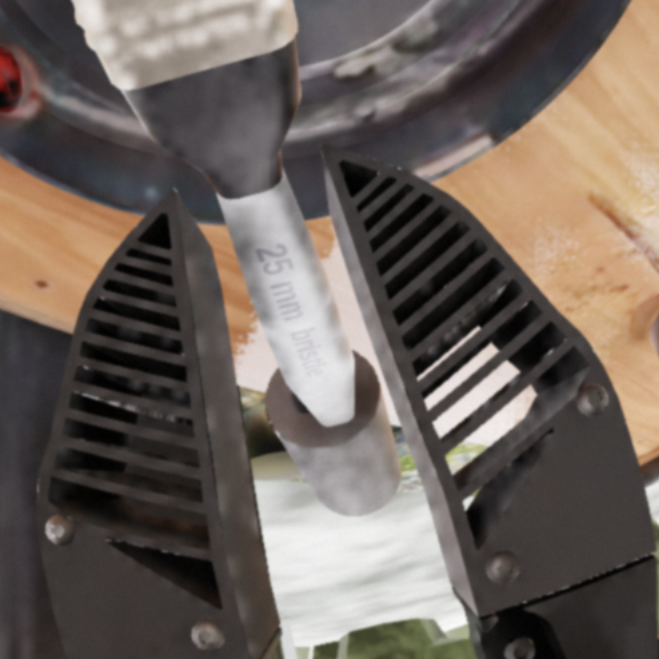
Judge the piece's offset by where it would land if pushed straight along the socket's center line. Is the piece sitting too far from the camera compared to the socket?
No
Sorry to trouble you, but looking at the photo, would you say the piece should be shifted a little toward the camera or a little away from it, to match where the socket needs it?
away
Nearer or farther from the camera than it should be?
nearer
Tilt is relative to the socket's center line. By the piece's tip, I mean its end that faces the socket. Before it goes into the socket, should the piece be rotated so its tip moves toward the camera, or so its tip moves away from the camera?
It should be rotated so its tip moves toward the camera.
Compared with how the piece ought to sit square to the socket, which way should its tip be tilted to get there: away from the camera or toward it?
Toward it
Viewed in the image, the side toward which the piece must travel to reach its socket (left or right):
Left
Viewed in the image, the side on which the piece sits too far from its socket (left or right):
Right
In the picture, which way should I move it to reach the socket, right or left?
left
